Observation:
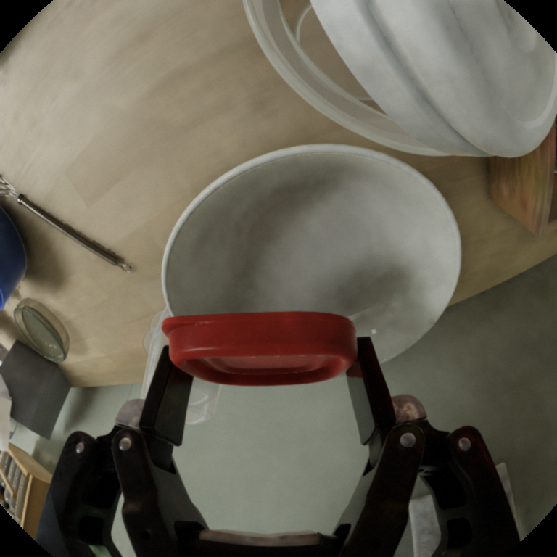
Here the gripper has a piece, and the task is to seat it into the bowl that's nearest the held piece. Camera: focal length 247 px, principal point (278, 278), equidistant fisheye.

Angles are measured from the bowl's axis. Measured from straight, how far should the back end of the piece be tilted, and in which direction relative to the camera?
18°, toward the camera
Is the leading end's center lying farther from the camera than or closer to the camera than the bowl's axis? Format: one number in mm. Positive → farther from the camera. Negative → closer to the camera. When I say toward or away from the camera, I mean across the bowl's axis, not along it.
-4
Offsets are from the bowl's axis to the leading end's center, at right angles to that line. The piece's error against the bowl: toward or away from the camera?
Toward
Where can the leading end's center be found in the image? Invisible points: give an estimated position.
(262, 345)
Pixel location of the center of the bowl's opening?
(320, 313)
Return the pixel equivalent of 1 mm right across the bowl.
2.2
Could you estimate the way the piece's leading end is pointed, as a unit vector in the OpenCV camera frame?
[-0.03, -0.84, 0.54]
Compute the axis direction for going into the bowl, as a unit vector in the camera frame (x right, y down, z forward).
[-0.01, -0.64, 0.77]
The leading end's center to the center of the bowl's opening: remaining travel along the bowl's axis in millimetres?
19 mm
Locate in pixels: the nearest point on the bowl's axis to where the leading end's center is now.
(325, 347)
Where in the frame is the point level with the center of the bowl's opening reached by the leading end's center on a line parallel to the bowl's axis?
(263, 310)
